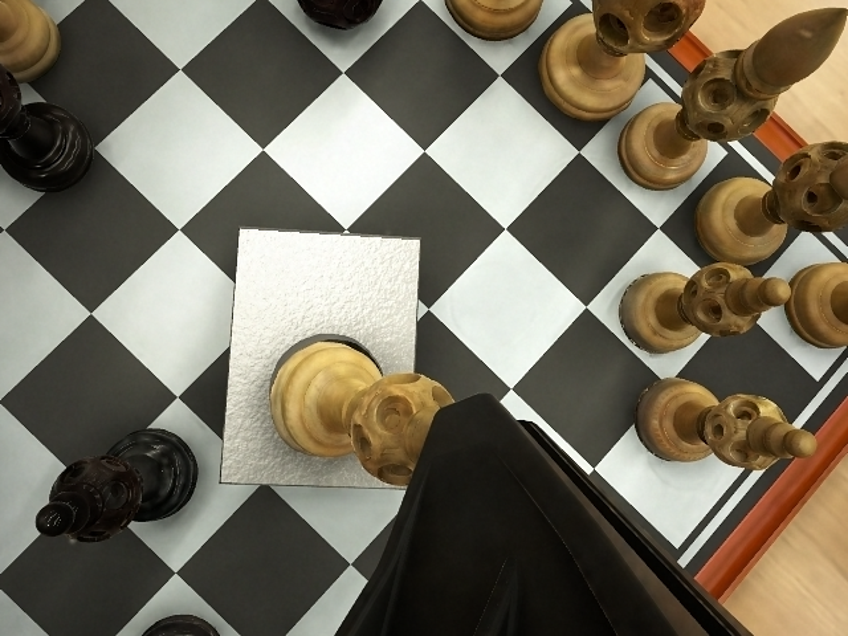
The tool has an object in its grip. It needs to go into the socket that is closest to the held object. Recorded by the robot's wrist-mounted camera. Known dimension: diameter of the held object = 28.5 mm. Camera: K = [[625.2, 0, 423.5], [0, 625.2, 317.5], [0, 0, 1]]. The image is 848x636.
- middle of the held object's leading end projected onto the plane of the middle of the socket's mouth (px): [325, 397]
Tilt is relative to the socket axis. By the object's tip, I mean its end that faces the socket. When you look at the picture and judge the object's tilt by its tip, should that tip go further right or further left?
The tip should go further right.
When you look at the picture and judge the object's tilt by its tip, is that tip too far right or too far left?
The tip is too far left.
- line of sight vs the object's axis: 24°
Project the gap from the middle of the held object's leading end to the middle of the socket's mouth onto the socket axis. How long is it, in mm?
Can't tell exactly from nearly end-on: roughly 0 to 13 mm. A look from the side would help.
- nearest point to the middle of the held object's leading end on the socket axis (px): [325, 391]
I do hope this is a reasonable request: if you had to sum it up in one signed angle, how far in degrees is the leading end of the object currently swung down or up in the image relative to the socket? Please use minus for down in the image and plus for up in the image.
+5°
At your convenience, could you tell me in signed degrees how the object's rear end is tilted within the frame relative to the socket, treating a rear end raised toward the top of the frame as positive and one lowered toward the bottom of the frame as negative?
-5°
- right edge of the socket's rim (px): [385, 390]
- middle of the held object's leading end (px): [323, 398]
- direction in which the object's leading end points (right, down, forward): [-0.52, -0.01, 0.85]
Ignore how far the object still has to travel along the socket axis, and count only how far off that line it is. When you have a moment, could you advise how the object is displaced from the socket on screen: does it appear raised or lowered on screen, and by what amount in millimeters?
Lowered, 1.7 mm
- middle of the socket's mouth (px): [327, 390]
